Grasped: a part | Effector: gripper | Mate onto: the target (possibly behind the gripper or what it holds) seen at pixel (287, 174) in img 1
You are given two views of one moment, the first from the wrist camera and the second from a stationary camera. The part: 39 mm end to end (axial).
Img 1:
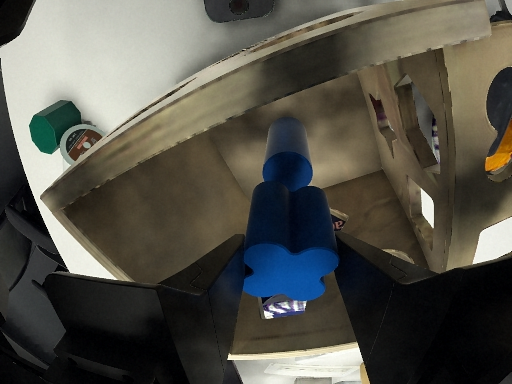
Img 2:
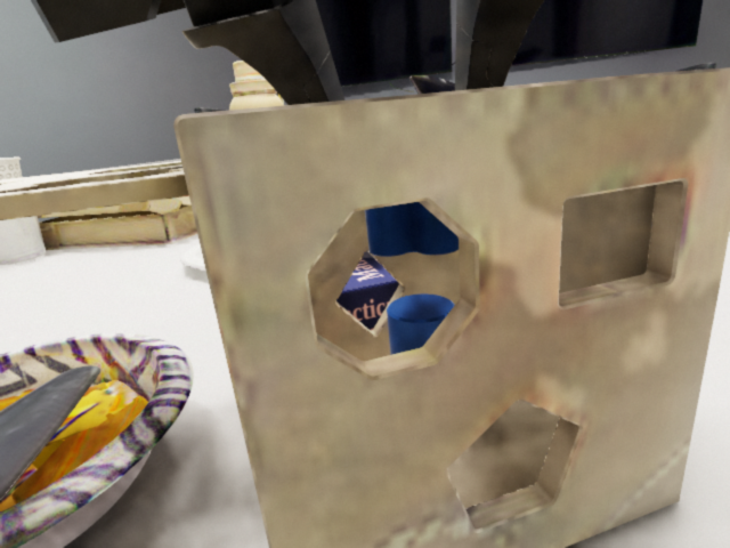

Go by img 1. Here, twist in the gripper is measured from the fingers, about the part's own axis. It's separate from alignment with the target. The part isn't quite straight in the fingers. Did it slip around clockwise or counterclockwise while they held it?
It slipped around clockwise, 8 degrees.
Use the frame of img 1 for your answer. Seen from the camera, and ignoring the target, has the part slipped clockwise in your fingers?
Yes
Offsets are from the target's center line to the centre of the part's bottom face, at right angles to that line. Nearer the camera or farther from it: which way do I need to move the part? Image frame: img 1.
Nearer the camera.
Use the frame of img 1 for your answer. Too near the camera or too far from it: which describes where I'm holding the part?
Too far from it.
